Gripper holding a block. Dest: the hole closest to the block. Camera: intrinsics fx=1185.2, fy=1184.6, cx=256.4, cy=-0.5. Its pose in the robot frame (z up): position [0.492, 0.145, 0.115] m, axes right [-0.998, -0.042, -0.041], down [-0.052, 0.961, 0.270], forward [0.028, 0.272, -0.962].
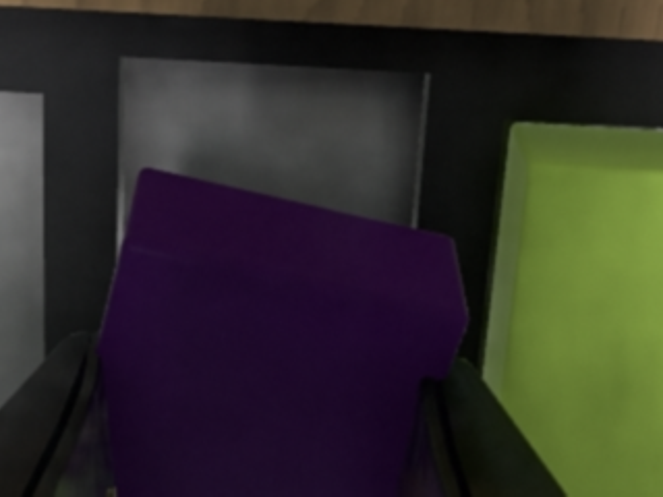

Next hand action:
Tilt the block's back end 8.3° nearer to the camera, pivoting on its leading end. Turn it 11.7° anticlockwise, as seen from its back end. Move the block 4.6 mm nearer to the camera. Then slide it straight in.
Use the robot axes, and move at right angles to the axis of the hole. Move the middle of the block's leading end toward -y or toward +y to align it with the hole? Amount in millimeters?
4.6 mm -y
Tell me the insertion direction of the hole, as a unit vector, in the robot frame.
[0.00, 0.00, -1.00]
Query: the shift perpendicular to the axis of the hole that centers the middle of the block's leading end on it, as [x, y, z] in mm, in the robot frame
[0.1, -4.6, 0.0]
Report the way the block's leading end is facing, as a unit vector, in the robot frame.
[0.01, -0.14, -0.99]
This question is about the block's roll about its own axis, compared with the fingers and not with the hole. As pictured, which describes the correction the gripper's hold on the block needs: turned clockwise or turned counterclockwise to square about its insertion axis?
It needs to be turned counterclockwise.
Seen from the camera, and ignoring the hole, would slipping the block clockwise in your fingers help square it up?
No
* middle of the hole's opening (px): x=267, y=207
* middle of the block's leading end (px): x=260, y=323
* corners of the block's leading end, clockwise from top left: x=141, y=161, x=455, y=233, x=366, y=467, x=82, y=406
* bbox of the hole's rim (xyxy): [114, 55, 431, 349]
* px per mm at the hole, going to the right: 10.2
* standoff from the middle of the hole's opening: 13.9 mm
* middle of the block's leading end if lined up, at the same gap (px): x=261, y=277
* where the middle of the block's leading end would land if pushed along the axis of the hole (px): x=265, y=249
